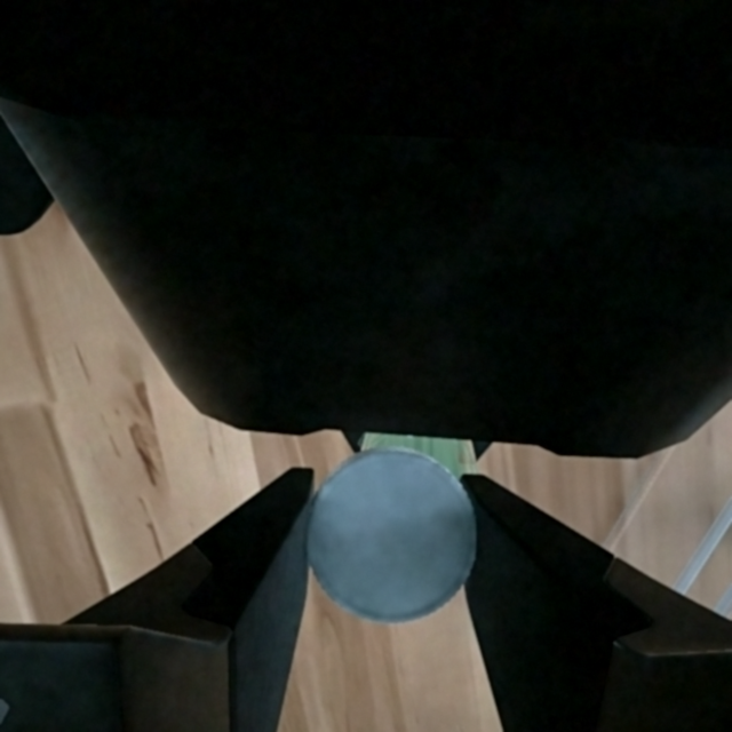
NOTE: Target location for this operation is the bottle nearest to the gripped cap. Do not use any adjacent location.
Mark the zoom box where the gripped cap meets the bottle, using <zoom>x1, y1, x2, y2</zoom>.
<zoom>260, 360, 570, 670</zoom>
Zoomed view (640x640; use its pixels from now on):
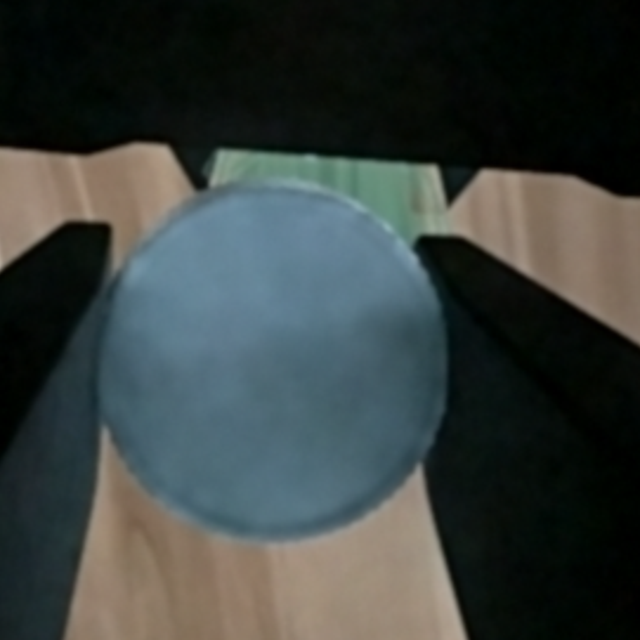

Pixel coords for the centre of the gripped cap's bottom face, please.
[267, 344]

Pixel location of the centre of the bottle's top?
[324, 258]

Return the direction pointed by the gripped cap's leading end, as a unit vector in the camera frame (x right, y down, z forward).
[-0.03, 0.01, 1.00]

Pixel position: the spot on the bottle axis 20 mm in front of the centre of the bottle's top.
[324, 372]

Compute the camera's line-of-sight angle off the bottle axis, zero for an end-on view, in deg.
24.1°

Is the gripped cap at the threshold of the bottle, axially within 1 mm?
No

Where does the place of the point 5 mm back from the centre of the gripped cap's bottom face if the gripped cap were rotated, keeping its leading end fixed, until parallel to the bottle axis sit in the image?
[264, 376]

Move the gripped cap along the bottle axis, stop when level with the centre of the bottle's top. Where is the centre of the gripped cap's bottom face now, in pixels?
[274, 267]

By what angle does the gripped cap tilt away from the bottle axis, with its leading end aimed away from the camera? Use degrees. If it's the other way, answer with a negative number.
14.0

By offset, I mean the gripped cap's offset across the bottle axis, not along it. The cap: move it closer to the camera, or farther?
Closer

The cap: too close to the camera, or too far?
Too far
